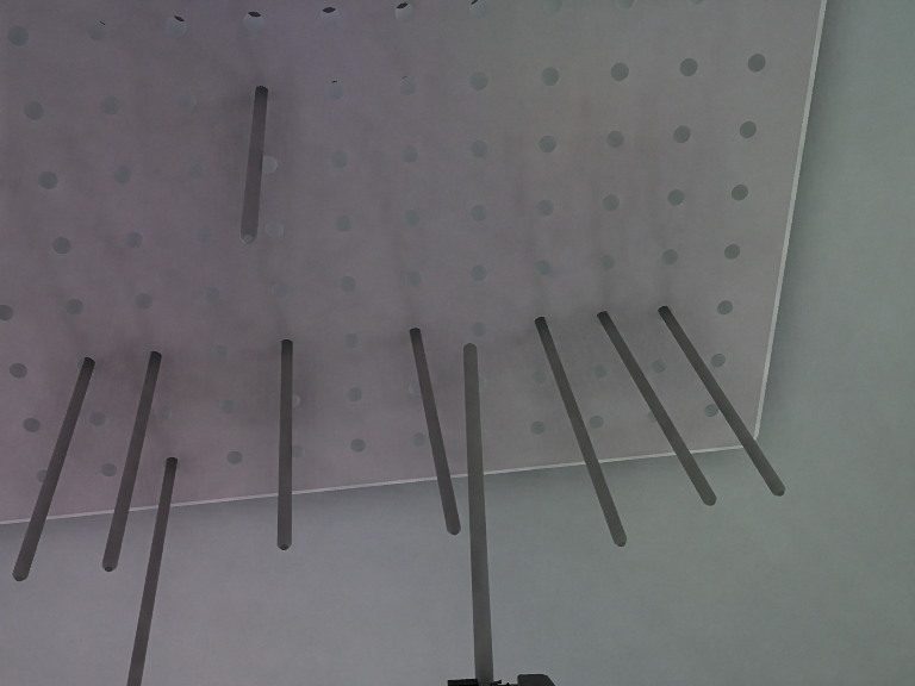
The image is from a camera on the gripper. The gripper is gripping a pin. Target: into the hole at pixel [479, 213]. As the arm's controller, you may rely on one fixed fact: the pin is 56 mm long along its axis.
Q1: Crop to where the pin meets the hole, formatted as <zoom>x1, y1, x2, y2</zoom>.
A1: <zoom>210, 140, 670, 600</zoom>
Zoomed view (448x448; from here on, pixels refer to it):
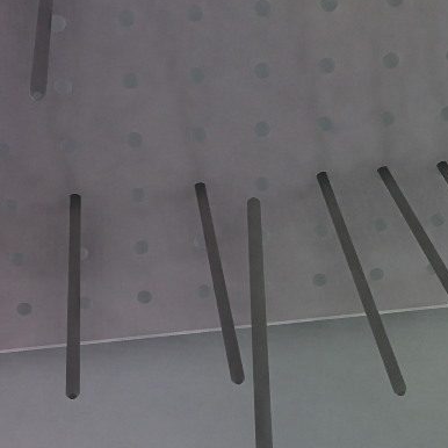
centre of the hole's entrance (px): (262, 70)
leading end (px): (253, 199)
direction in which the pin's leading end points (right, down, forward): [-0.02, -0.68, 0.74]
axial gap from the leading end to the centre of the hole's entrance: 32.7 mm
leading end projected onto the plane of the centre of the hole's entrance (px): (222, 93)
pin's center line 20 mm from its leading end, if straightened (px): (279, 290)

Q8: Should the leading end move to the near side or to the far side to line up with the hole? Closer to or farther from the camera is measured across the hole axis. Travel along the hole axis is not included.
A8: near side

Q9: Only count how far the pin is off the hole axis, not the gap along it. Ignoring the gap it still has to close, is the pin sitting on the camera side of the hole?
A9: No

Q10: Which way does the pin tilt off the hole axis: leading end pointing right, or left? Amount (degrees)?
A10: 10° right

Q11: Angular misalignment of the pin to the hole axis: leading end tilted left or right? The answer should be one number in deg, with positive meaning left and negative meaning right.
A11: -10

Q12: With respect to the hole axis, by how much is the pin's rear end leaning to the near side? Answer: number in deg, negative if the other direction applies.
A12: -11

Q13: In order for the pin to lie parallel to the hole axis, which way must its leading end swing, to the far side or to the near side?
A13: far side
